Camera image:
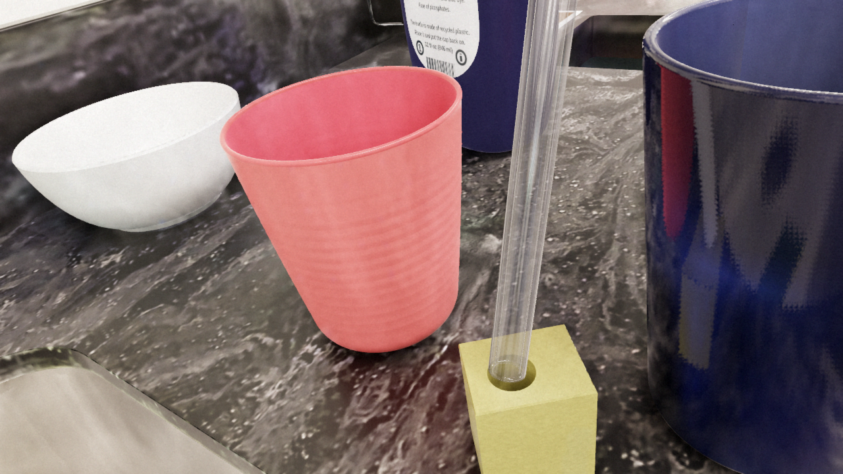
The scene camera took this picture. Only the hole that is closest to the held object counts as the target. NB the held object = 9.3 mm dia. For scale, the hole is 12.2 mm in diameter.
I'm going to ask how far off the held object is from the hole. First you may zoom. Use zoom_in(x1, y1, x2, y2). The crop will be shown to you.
zoom_in(390, 240, 600, 450)
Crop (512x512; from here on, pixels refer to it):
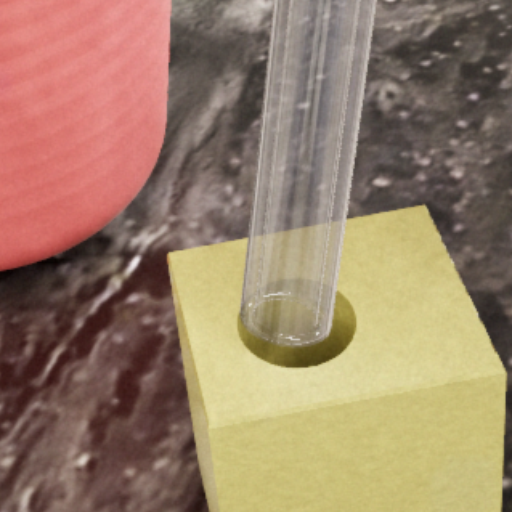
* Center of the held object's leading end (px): (285, 319)
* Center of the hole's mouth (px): (296, 321)
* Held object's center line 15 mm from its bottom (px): (301, 190)
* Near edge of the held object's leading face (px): (289, 347)
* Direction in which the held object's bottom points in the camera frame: [-0.05, 0.93, 0.36]
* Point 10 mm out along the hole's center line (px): (290, 251)
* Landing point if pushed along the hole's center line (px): (286, 330)
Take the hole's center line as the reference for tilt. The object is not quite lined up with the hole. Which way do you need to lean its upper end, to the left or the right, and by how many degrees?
To the left, 10°
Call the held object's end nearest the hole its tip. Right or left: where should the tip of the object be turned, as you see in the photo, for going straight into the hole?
right
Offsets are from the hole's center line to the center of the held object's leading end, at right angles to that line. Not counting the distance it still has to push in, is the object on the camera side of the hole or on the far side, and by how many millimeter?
On the camera side, 1.0 mm.
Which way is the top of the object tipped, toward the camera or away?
away
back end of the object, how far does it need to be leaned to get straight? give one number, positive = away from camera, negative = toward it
-13°
